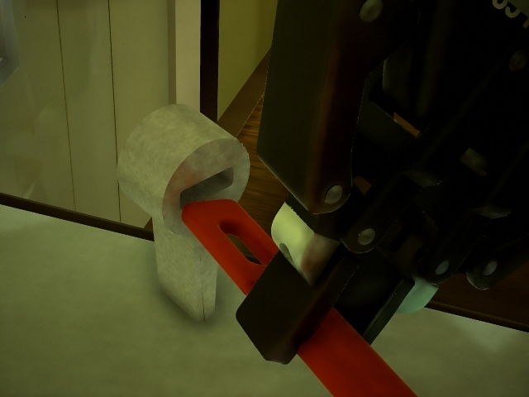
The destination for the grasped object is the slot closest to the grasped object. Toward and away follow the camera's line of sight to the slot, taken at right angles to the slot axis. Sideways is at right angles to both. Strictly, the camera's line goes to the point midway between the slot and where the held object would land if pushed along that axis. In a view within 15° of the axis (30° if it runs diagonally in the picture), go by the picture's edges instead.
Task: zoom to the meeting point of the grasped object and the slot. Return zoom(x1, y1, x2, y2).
zoom(110, 110, 320, 320)
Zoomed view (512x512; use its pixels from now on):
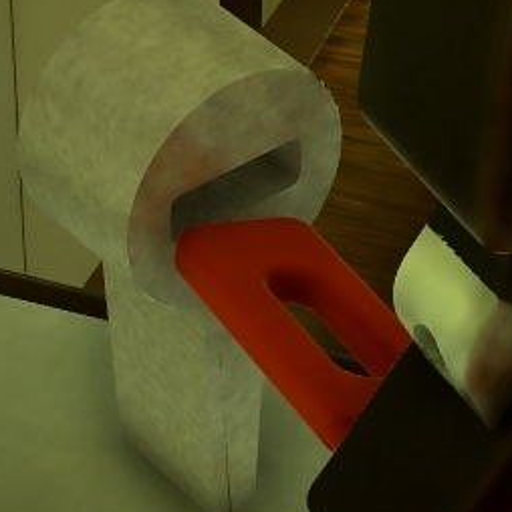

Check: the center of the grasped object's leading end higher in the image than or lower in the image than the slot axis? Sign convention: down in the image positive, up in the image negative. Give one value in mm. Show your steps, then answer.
Leading end at [232, 235], slot at [237, 190]
Gap along the axis ≈ 2.8 mm
Pushed straight in, it lands at [219, 225]
Its miss has a component of 37.8 px down in the image
Scale that way ≈ 7.44 px/mm
Offset = 37.8 / 7.44 = 5.1 mm
Final answer: 5.1

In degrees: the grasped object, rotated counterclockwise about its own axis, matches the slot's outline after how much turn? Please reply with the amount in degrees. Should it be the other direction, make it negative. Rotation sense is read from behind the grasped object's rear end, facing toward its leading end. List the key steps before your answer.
Across its leading end, its midline runs from [171, 241] to [292, 229]
Matched to the slot, that would run from [170, 255] to [292, 215]
So it's rolled about 14° clockwise
Final answer: 14

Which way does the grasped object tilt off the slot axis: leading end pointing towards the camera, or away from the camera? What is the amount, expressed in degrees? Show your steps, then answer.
If it were straight, the grasped object would be seen about 53° from end-on
It's seen about 41° from end-on
Its rear end leans 53 - 41 = 12° towards the camera, so its leading end points away from the camera
Final answer: Away, 12°
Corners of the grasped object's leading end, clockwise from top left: [174, 221], [295, 210], [288, 248], [168, 260]
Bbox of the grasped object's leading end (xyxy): [168, 210, 295, 260]
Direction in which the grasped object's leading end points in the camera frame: [-0.48, -0.48, 0.74]
